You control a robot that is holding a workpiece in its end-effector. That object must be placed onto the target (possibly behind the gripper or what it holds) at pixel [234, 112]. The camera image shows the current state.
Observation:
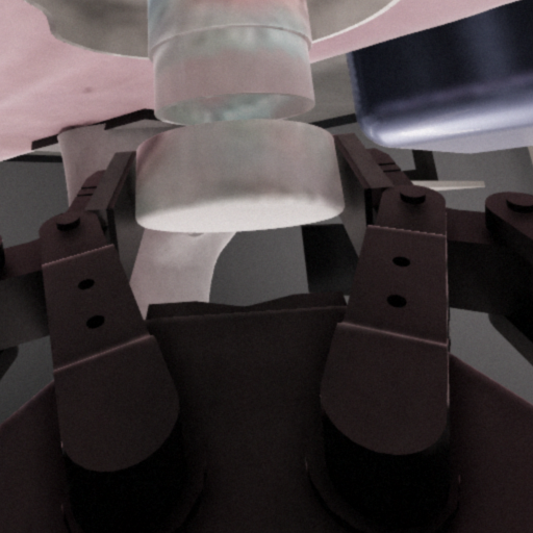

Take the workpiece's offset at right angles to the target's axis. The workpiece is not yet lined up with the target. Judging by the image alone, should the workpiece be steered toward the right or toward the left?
Toward the right

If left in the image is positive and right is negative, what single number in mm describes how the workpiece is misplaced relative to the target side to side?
+0.8 mm

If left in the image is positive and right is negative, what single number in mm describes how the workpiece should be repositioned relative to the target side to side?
-0.8 mm

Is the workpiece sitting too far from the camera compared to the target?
Yes

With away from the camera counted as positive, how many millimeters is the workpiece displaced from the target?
4.2 mm

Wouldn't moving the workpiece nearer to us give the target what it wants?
Yes

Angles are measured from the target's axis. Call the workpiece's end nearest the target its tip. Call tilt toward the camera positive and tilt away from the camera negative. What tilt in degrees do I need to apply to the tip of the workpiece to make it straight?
+7.3°
